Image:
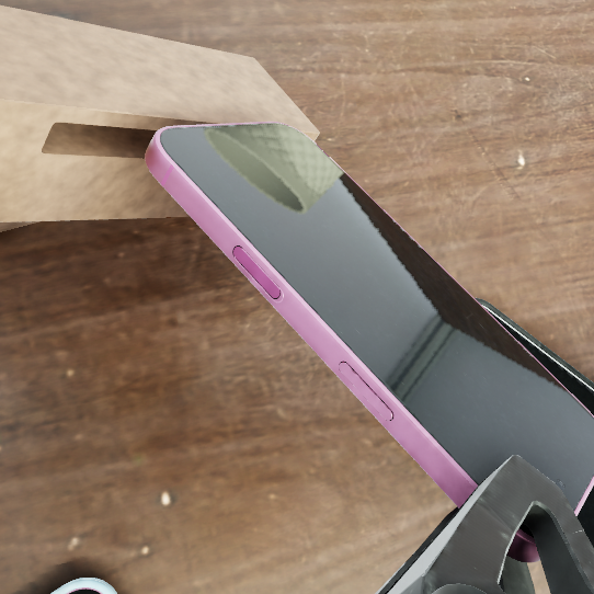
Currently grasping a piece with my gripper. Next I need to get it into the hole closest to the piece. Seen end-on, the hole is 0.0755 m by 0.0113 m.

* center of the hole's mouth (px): (157, 145)
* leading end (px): (219, 131)
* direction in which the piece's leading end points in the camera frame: [-0.68, -0.69, 0.25]
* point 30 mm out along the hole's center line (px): (205, 209)
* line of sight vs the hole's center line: 51°
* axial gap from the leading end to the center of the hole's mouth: 13.3 mm
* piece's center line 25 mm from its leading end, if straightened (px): (263, 186)
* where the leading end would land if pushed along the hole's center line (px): (197, 104)

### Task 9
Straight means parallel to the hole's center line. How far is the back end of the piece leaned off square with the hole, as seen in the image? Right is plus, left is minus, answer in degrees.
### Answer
5°

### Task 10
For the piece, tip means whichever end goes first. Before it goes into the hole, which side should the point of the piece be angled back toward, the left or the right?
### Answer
It should be angled back toward the right.

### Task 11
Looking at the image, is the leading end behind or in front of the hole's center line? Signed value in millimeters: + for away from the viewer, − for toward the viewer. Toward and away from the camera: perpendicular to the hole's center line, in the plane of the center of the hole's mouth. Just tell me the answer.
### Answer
-4.4

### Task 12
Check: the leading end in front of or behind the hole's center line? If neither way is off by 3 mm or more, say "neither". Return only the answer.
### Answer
in front

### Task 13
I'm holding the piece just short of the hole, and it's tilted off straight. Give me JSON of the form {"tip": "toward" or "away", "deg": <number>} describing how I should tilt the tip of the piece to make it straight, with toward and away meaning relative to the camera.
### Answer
{"tip": "away", "deg": 7}

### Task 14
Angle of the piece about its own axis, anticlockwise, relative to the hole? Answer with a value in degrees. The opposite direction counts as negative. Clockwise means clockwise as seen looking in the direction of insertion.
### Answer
0

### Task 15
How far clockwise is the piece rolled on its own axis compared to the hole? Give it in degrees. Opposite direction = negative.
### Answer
0
